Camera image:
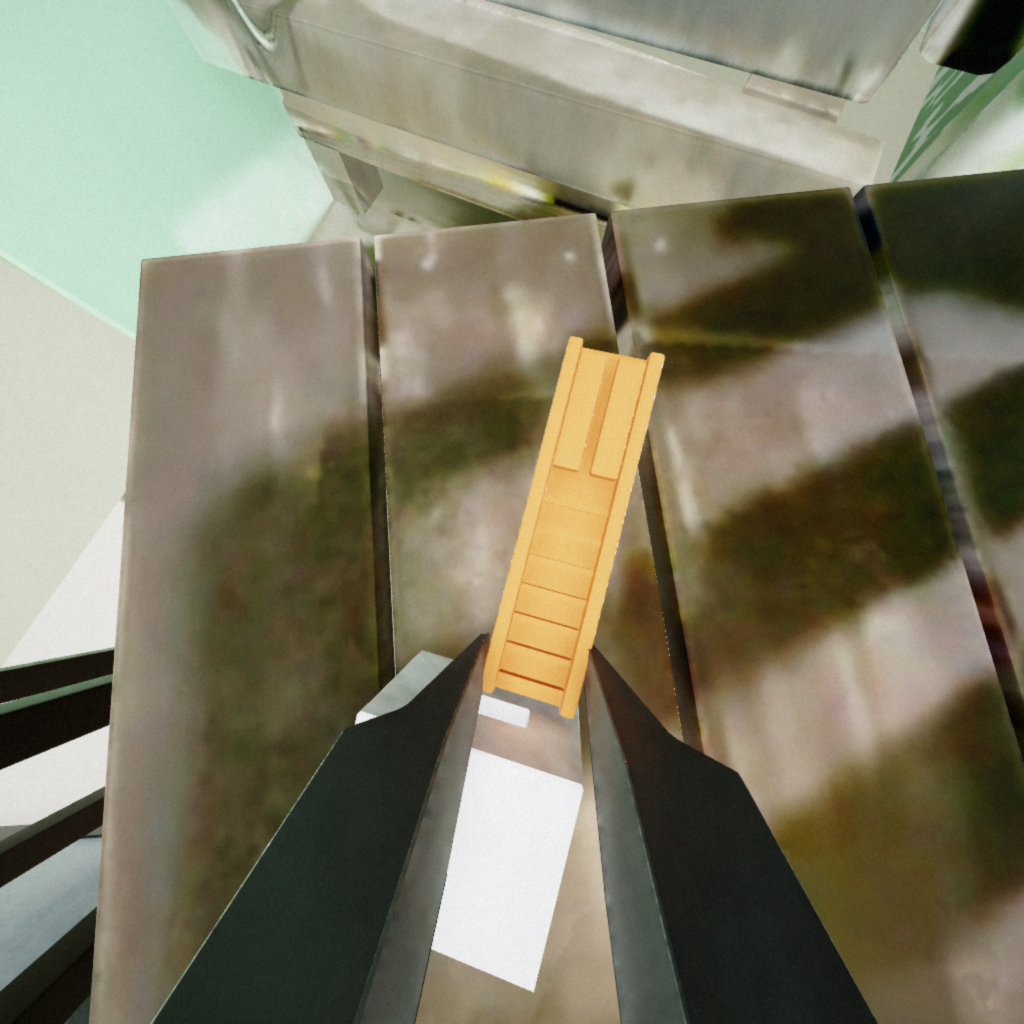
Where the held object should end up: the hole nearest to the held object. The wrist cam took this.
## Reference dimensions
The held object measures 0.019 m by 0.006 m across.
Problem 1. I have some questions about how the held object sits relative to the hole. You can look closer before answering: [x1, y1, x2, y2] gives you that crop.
[290, 320, 790, 820]
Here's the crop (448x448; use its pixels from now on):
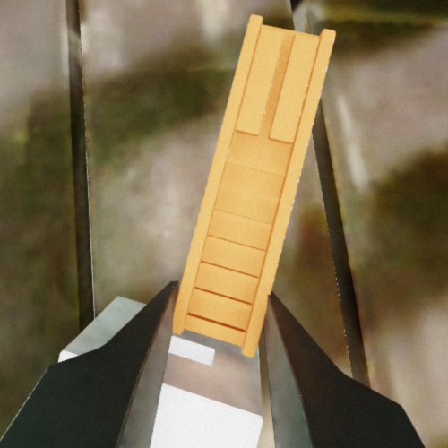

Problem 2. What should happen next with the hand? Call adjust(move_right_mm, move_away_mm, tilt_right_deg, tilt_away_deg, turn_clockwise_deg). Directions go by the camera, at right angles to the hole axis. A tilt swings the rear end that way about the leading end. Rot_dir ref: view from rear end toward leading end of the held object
adjust(-8.4, 0.6, -1, -4, 2)

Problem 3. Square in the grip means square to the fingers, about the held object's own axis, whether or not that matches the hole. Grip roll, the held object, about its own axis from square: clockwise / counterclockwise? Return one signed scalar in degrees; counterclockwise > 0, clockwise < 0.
-1.8

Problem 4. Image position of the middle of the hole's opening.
(171, 344)

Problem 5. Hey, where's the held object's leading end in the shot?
(211, 339)

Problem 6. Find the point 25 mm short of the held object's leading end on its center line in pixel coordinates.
(239, 229)

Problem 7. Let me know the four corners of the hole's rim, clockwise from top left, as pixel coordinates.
(135, 324), (215, 349), (212, 366), (125, 338)

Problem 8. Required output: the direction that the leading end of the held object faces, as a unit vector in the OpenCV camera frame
[-0.25, 0.97, -0.03]

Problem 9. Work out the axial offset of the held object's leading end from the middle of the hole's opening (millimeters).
3.8

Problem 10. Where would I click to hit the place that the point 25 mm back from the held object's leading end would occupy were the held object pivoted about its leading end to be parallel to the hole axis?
(237, 230)

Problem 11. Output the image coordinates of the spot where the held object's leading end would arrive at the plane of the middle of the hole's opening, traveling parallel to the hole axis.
(207, 355)

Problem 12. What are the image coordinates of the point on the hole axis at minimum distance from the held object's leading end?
(175, 328)
